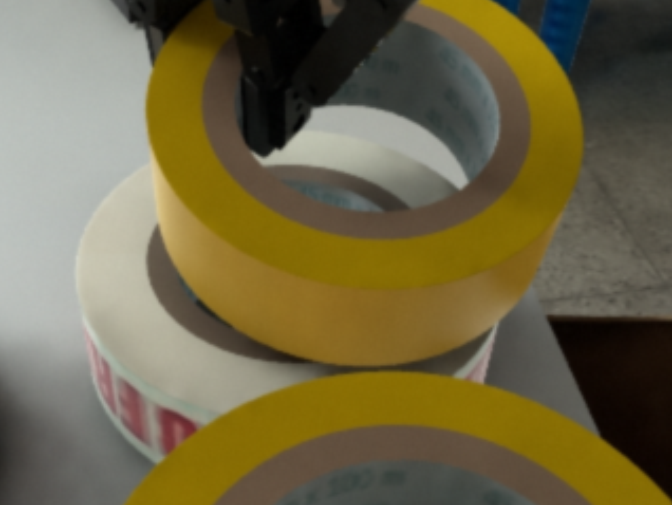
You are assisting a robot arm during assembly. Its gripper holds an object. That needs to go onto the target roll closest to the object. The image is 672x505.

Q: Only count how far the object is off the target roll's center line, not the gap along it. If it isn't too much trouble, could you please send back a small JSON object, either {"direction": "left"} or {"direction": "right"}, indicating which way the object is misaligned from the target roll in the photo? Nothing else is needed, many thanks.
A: {"direction": "right"}

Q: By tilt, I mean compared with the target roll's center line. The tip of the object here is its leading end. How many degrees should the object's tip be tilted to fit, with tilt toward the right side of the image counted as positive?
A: 2°

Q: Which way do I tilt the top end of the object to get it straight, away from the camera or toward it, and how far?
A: Away from the camera, 13 degrees

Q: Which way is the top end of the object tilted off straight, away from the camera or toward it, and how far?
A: Toward the camera, 13 degrees

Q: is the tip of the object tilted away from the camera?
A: yes

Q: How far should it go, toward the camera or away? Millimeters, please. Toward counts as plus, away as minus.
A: +13.3 mm

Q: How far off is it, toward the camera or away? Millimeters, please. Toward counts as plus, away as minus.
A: -13.3 mm

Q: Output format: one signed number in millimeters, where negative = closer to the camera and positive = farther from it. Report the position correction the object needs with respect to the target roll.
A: -13.3
